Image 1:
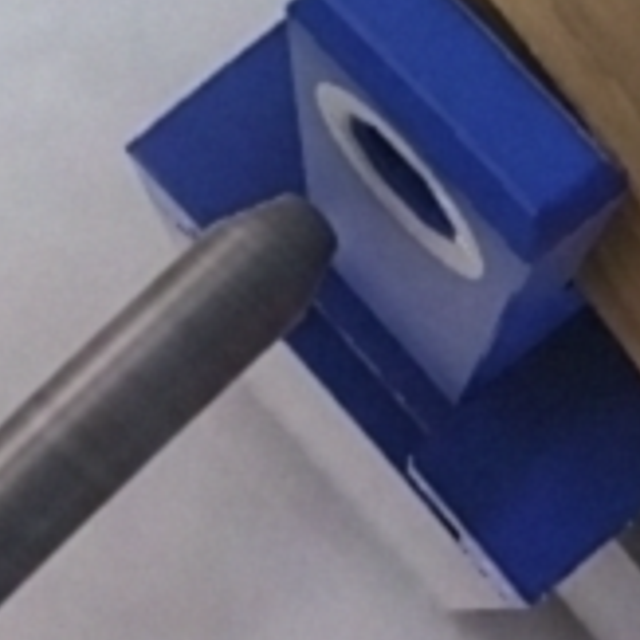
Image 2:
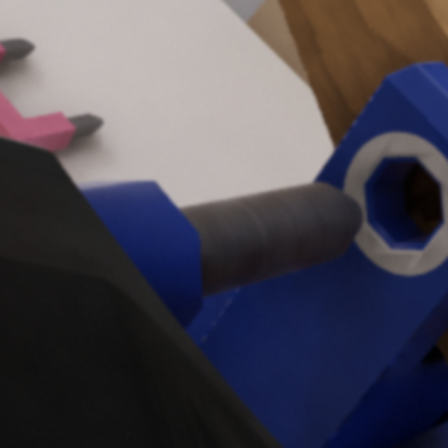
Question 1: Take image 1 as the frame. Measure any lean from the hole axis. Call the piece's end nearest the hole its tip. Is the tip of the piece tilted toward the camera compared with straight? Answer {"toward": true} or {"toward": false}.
{"toward": false}
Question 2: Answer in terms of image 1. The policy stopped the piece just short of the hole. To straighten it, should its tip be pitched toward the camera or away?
Its tip should be pitched toward the camera.
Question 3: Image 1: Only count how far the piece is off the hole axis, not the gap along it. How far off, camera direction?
3.5 mm too far from the camera.
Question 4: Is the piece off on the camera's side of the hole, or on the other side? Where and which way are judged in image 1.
the other side
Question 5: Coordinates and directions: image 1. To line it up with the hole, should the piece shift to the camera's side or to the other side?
the camera's side
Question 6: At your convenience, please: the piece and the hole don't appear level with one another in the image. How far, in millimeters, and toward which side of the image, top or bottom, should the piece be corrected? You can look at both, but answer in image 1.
Toward the bottom, 1.4 mm
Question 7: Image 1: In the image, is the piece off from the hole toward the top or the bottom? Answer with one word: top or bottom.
top
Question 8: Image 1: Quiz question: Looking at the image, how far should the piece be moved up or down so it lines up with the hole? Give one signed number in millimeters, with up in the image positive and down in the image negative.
-1.4 mm
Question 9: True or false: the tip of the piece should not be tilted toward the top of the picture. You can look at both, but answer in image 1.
True
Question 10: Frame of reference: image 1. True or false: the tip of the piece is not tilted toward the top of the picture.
False
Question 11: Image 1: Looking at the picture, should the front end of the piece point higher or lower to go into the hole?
lower
